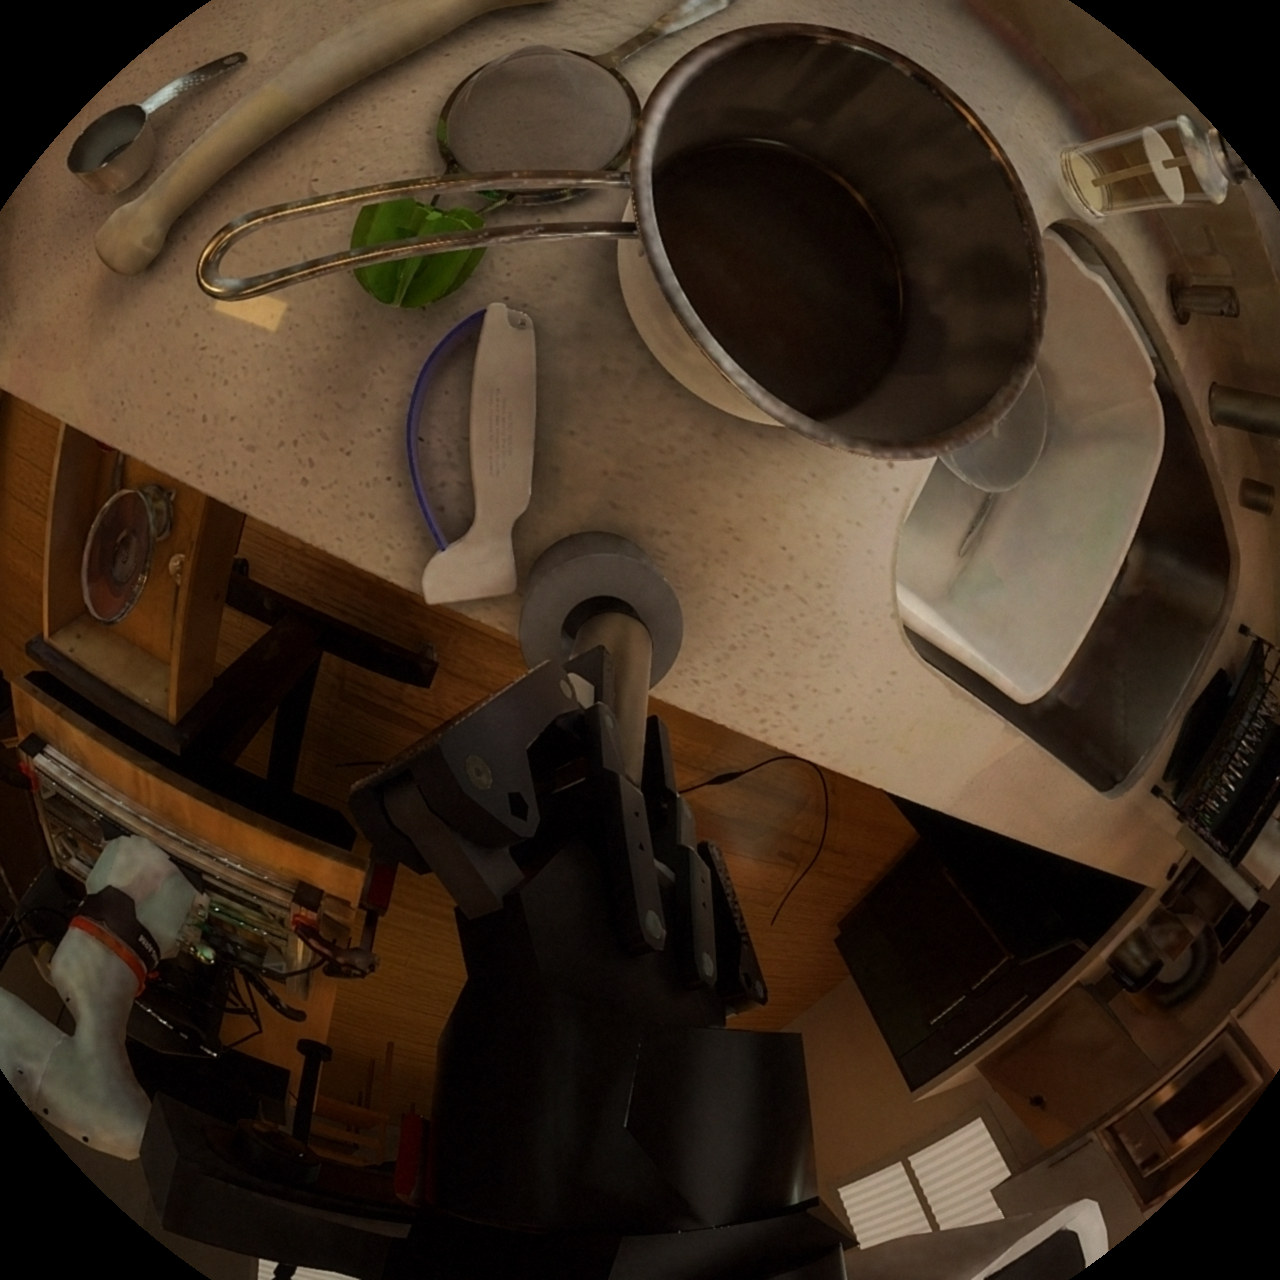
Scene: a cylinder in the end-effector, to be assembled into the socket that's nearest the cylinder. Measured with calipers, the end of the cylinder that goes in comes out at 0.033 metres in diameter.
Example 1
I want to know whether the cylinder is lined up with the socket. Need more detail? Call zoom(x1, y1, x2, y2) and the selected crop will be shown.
zoom(500, 510, 690, 700)
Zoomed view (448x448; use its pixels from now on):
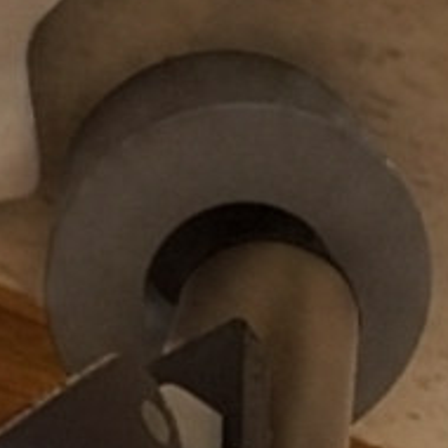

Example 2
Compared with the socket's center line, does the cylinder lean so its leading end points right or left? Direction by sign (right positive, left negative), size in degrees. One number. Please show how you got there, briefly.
Leading end at (269, 311)
10 mm back along its center line: (263, 345)
If it were straight, that would be at (276, 335)
The difference has a component of 15.5 px left
At about 5.86 px/mm, that's 15.5 / 5.86 = 2.6 mm
Its back end leans asin(2.6 / 10) = 15° that way, so its leading end points right
So: +15

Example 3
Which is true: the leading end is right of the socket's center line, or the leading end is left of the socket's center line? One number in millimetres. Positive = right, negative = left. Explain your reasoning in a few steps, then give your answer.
Leading end at (269, 311), socket at (241, 295)
Gap along the axis ≈ 11.1 mm
Pushed straight in, it lands at (262, 287)
Its miss has a component of 22.1 px right
Scale that way ≈ 5.38 px/mm
Offset = 22.1 / 5.38 = 4.1 mm
So: +4.1

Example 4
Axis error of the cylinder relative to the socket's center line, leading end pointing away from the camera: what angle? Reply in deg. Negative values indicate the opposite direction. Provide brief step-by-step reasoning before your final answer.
Leading end at (269, 311)
10 mm back along its center line: (263, 345)
If it were straight, that would be at (276, 335)
The difference has a component of 7.7 px away from the camera
At about 5.26 px/mm, that's 7.7 / 5.26 = 1.5 mm
Its back end leans asin(1.5 / 10) = 9° that way, so its leading end points toward the camera
So: -9

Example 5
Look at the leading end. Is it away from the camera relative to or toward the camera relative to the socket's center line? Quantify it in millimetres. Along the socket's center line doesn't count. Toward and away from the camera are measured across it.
0.3 mm toward

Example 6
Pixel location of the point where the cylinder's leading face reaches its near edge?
(244, 234)

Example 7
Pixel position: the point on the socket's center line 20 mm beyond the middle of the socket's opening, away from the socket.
(252, 340)

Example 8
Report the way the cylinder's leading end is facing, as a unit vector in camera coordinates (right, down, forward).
[0.07, -0.58, 0.81]

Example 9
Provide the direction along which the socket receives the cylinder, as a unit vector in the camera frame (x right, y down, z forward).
[-0.16, -0.40, 0.90]

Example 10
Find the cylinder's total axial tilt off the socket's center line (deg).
18
